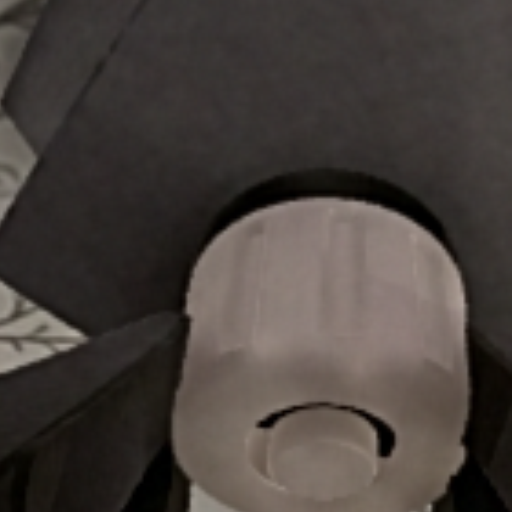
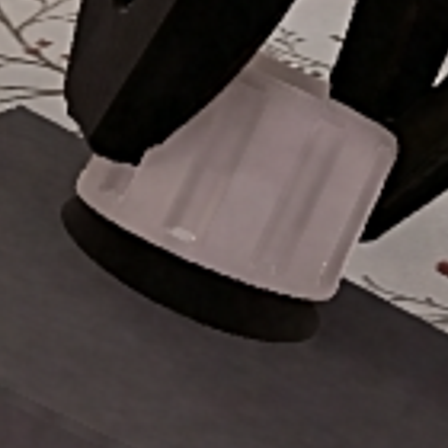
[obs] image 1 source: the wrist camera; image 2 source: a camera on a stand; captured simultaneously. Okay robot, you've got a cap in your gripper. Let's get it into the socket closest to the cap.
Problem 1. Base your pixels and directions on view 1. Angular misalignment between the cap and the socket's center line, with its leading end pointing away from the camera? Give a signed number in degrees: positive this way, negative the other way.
-9
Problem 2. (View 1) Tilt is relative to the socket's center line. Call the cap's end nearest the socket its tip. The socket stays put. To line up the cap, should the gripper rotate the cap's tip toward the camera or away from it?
Rotate the tip 9° away from the camera.
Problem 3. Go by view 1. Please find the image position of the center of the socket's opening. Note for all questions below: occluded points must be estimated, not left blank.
[324, 291]
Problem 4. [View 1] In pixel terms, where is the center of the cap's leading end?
[326, 309]
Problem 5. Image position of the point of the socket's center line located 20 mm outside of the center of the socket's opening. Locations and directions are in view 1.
[327, 412]
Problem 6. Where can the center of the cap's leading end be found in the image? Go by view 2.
[209, 241]
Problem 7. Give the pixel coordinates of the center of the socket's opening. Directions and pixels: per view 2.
[197, 266]
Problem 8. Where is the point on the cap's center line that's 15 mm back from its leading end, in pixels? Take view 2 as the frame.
[268, 115]
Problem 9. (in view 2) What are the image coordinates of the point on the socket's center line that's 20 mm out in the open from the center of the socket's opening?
[284, 108]
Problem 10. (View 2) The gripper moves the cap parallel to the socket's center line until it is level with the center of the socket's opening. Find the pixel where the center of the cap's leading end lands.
[196, 265]
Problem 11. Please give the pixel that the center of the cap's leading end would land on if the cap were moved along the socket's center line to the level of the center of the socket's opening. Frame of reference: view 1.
[325, 292]
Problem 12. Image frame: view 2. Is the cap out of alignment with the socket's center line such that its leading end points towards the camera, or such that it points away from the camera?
Towards
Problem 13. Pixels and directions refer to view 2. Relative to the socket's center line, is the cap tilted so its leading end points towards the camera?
Yes
